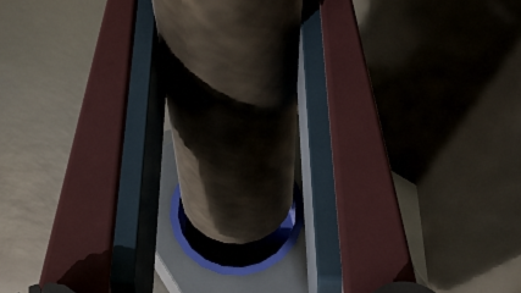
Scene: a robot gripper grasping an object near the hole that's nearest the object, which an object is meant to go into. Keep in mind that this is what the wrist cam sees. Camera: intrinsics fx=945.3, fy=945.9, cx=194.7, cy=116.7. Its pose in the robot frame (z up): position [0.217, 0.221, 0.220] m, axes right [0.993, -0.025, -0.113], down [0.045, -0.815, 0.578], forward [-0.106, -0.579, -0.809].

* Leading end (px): [237, 196]
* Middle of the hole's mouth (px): [236, 210]
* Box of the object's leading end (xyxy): [183, 149, 291, 246]
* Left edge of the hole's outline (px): [177, 216]
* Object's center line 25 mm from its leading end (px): [234, 137]
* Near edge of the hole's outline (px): [242, 267]
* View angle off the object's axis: 26.8°
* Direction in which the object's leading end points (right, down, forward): [0.06, 0.52, 0.85]
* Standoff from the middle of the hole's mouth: 3.8 mm
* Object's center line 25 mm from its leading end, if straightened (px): [232, 149]
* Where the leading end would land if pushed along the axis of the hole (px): [237, 202]
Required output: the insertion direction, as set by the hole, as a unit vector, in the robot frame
[0.00, -0.88, -0.48]
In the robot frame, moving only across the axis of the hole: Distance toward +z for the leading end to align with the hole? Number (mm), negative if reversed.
1.6
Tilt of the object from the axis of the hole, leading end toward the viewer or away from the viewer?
Toward
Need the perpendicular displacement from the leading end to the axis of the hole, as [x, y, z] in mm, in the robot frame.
[-0.2, -0.9, 1.6]
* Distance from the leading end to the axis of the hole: 1.8 mm
